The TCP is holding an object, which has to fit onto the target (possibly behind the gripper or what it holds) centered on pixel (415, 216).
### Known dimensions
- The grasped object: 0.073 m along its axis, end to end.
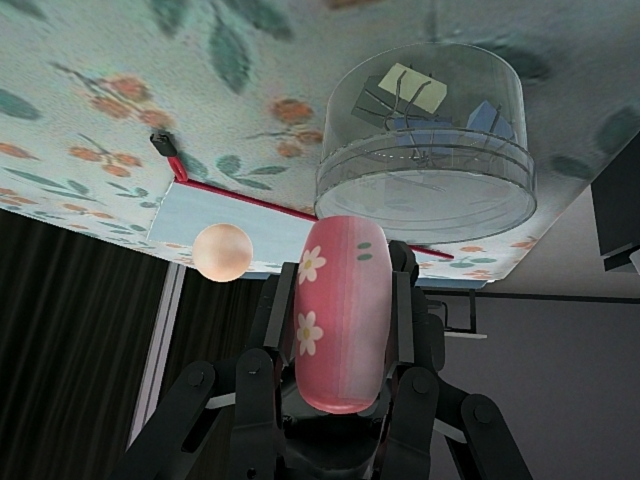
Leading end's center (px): [346, 233]
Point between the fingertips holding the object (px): [343, 288]
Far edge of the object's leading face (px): [349, 247]
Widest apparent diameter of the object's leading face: 74 px
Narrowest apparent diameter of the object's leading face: 33 px
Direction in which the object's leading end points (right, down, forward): [0.09, -0.91, 0.41]
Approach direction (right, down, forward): [0.09, -0.96, 0.27]
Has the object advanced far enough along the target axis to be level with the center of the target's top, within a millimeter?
No
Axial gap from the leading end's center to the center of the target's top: 10.3 mm
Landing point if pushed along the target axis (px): [348, 211]
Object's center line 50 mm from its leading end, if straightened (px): [339, 347]
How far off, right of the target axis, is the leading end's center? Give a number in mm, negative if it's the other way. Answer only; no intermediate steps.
-30.4
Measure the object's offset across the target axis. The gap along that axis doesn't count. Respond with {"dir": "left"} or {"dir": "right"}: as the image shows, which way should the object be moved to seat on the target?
{"dir": "right"}
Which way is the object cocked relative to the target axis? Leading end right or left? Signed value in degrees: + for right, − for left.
-1.4
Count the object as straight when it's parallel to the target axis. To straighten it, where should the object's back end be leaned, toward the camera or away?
It should be leaned away from the camera.
